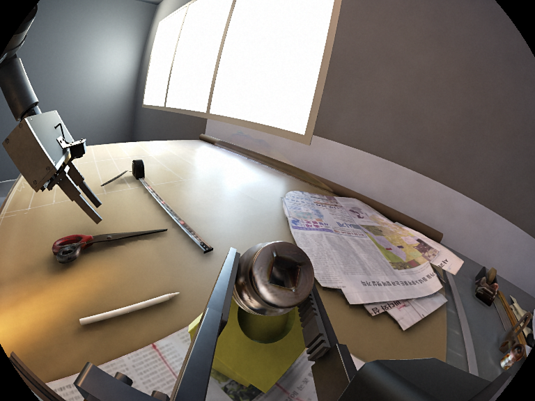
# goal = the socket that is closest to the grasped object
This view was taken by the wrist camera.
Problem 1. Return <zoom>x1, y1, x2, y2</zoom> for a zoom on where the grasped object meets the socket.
<zoom>160, 190, 350, 380</zoom>
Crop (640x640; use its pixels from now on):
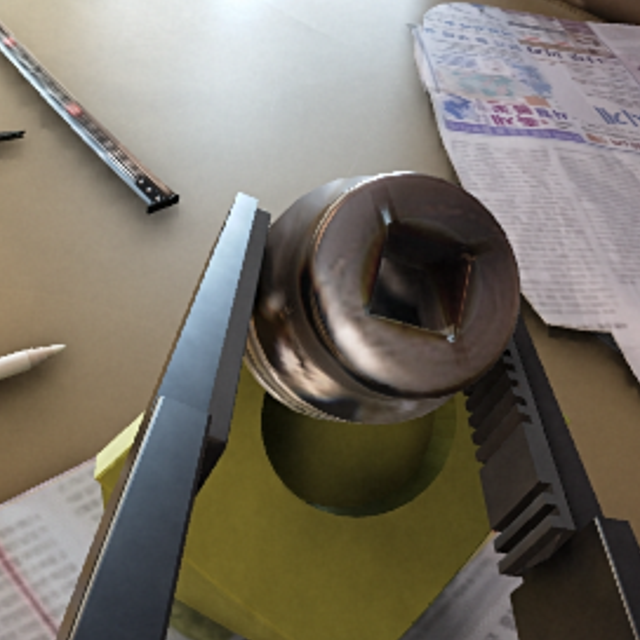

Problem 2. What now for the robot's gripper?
Swing the grasped object's tail end 2° toward the bottom of the picture, pivoting on its leading end. Shift the grasped object 22.9 mm toward the bottom of the picture and 11.6 mm away from the viewer. Then slide it straight in.

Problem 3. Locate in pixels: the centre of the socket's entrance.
[363, 420]

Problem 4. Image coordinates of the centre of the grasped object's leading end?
[340, 311]

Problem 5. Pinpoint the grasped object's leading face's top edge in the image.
[340, 206]

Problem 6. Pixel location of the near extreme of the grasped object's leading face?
[229, 304]

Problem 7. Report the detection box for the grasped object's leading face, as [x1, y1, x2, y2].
[230, 206, 441, 420]

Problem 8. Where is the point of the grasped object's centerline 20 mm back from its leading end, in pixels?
[377, 298]

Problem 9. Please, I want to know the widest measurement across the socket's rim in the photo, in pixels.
199 px

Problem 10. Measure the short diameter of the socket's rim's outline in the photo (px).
193 px

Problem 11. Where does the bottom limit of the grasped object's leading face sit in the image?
[340, 421]

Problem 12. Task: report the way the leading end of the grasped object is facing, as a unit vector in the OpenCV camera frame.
[-0.34, 0.46, 0.82]

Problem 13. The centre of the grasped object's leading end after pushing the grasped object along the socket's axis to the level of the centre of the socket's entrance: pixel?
[313, 317]

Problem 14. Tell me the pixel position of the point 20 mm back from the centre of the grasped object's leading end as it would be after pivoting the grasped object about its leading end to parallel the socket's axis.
[377, 303]
